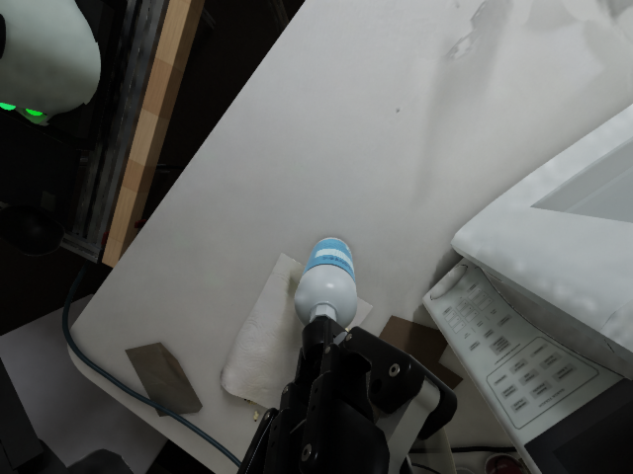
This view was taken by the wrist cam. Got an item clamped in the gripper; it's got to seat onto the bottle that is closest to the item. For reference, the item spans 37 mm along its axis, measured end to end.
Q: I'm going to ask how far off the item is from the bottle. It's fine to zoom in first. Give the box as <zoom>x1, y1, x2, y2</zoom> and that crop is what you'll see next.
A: <zoom>240, 290, 340, 390</zoom>
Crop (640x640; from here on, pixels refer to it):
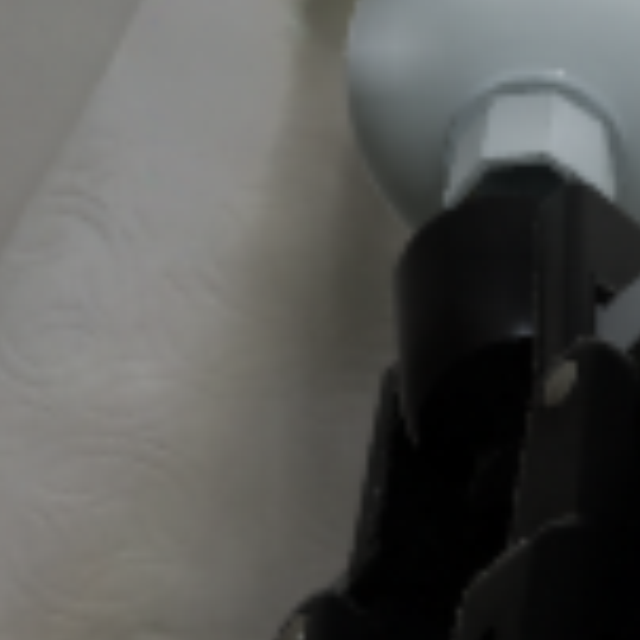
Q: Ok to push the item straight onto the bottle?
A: No. Swing the item's rear end 14° left and 7° to the near side, pivoting on its leading end. Move the item 0.28 cm right and 0.20 cm to the near side. Then slide it straight on.
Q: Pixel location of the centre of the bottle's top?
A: x=527, y=226
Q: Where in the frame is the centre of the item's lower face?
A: x=498, y=276
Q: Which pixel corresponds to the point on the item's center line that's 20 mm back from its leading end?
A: x=521, y=402
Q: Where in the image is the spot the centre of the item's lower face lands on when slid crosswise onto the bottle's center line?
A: x=522, y=266
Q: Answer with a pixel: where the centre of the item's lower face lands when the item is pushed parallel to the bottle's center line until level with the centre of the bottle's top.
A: x=504, y=236
